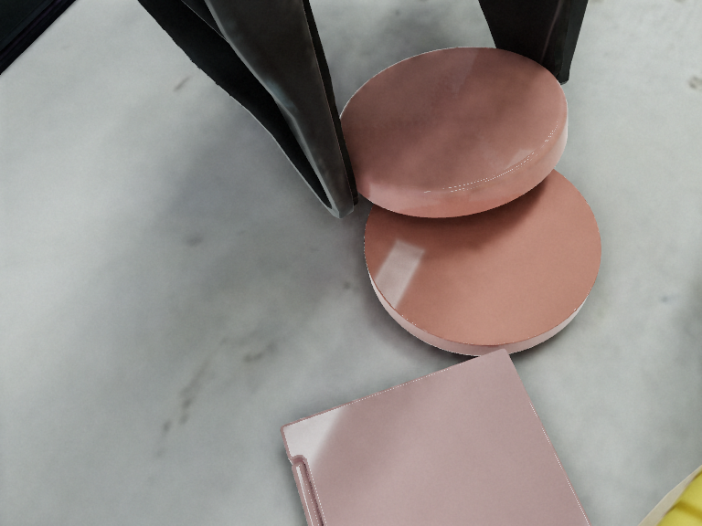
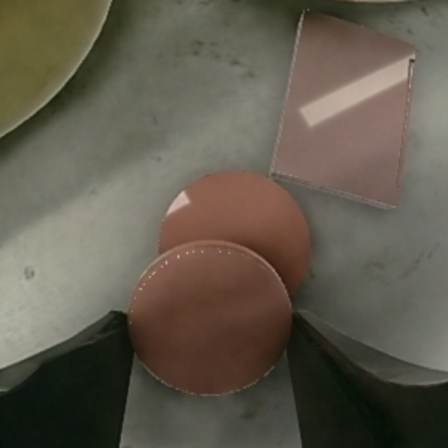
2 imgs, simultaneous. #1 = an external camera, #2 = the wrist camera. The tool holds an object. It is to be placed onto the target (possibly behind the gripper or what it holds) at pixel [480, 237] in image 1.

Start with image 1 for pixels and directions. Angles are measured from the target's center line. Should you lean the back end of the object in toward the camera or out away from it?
toward
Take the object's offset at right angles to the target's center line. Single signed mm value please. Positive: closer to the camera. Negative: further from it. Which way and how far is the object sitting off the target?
-25.4
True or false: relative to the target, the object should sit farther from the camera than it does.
False
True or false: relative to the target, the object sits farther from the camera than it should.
True
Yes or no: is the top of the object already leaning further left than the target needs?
yes
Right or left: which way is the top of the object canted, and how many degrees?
Left, 9 degrees
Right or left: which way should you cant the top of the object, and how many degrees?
Right, 9 degrees
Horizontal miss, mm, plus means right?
-9.1 mm
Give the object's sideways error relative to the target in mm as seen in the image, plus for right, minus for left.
-9.1 mm
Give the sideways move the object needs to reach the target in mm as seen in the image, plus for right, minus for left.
+9.1 mm
